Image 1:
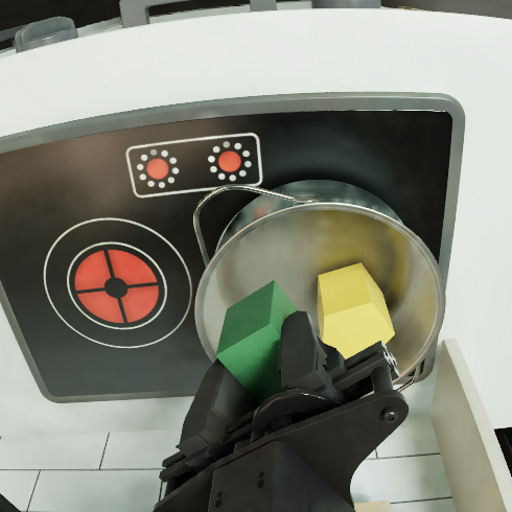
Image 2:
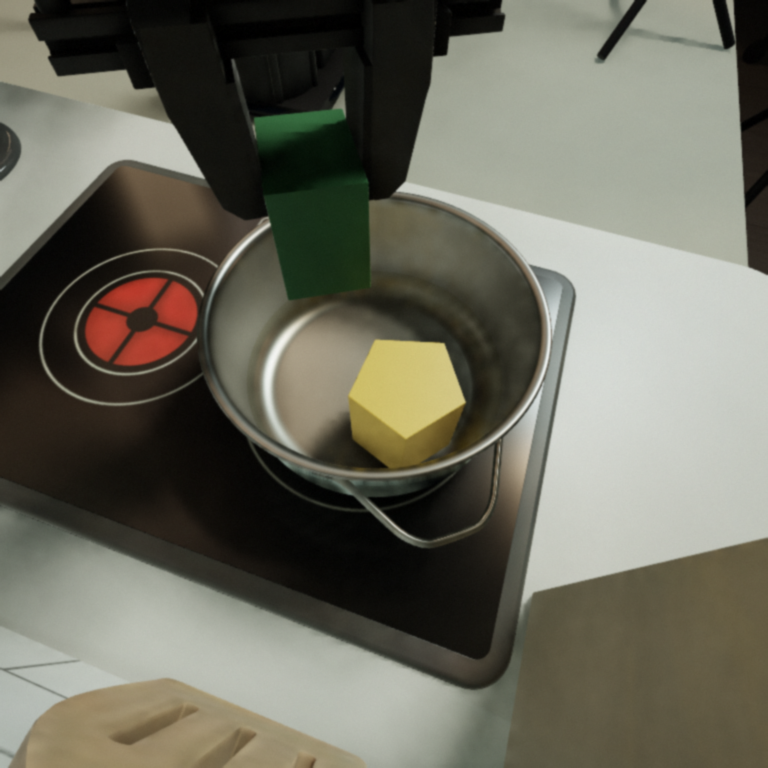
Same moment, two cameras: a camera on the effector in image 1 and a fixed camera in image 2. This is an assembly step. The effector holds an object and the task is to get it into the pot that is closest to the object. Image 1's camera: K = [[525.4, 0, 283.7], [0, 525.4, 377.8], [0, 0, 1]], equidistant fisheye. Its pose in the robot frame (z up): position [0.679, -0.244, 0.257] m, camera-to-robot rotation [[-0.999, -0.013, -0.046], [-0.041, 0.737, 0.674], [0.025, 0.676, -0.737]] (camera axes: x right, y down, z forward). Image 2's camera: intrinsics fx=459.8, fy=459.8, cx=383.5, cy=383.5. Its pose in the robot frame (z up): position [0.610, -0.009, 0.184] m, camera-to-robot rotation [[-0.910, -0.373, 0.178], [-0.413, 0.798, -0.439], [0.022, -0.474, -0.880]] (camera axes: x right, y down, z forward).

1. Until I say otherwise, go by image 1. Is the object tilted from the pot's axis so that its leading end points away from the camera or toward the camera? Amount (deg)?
away, 5.3°

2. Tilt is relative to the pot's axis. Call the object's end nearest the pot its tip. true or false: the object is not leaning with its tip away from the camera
false

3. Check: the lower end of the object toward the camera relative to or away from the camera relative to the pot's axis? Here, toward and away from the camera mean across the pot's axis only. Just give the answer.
toward

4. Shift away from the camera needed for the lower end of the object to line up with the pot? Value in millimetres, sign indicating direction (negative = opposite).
7.6

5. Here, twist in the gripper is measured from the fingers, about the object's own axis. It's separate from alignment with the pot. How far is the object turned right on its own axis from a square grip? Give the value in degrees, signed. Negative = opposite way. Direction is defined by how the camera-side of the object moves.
1.7

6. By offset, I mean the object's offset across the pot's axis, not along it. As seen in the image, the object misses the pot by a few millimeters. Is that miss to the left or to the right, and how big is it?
To the left, 21.6 mm

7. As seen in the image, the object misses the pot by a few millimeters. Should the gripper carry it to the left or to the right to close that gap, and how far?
To the right, 21.6 mm
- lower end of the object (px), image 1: (275, 325)
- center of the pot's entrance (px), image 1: (322, 320)
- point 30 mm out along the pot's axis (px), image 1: (327, 361)
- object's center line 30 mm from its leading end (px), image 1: (272, 365)
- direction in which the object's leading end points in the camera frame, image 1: [0.03, -0.61, 0.79]
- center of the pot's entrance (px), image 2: (375, 309)
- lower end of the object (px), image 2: (321, 254)
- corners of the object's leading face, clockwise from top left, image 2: (276, 223), (349, 213), (371, 288), (288, 301)
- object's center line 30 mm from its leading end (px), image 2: (309, 169)
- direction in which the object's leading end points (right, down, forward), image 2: [-0.01, 0.56, 0.83]
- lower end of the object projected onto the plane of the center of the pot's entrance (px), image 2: (324, 277)
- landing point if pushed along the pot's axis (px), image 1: (275, 310)

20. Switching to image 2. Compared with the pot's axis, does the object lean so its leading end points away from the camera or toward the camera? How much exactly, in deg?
toward, 5.9°

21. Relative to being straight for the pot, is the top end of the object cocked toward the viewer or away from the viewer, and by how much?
Away from the viewer, 5.9°
